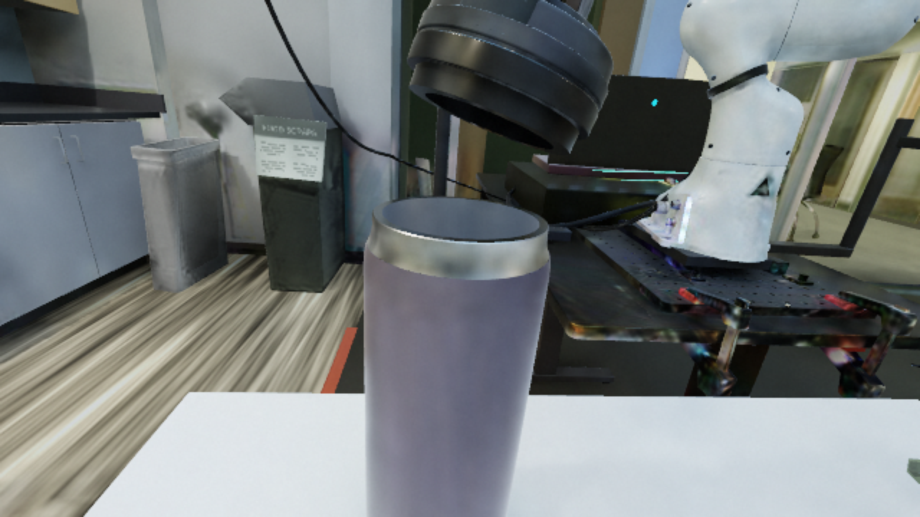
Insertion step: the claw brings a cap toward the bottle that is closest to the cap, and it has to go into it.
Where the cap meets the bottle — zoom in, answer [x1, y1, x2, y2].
[290, 0, 730, 440]
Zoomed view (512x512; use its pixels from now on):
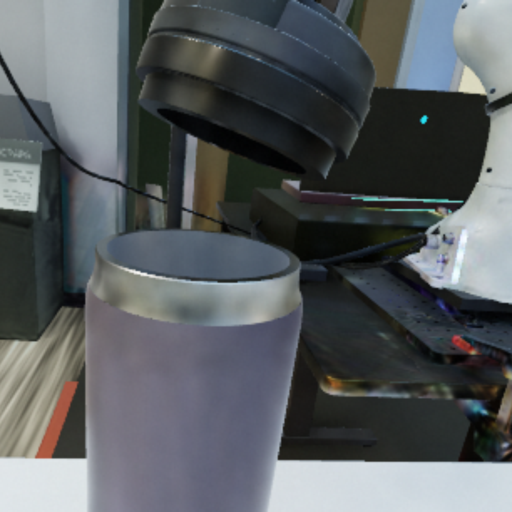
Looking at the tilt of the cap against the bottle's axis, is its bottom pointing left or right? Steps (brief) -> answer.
Bottom at (231, 142)
30 mm back along its center line: (266, 55)
If it were straight, that would be at (241, 45)
The difference has a component of 26.4 px right
At about 3.02 px/mm, that's 26.4 / 3.02 = 8.7 mm
Its upper end leans asin(8.7 / 30) = 17° that way, so its bottom points left
Final answer: left
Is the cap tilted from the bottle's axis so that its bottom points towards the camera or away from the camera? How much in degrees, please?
7 deg towards
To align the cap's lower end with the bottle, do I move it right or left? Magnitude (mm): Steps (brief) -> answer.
Bottom at (231, 142), bottle at (198, 250)
Gap along the axis ≈ 39.9 mm
Pushed straight in, it lands at (220, 253)
Its miss has a component of 22.1 px right
Scale that way ≈ 2.6 px/mm
Offset = 22.1 / 2.6 = 8.5 mm
Final answer: 8.5 mm left
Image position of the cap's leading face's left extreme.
(139, 104)
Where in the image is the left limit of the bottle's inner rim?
(108, 241)
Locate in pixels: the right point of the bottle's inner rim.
(289, 258)
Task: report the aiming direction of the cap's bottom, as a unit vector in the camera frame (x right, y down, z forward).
[-0.37, 0.90, 0.23]
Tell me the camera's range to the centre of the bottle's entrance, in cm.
17.4 cm
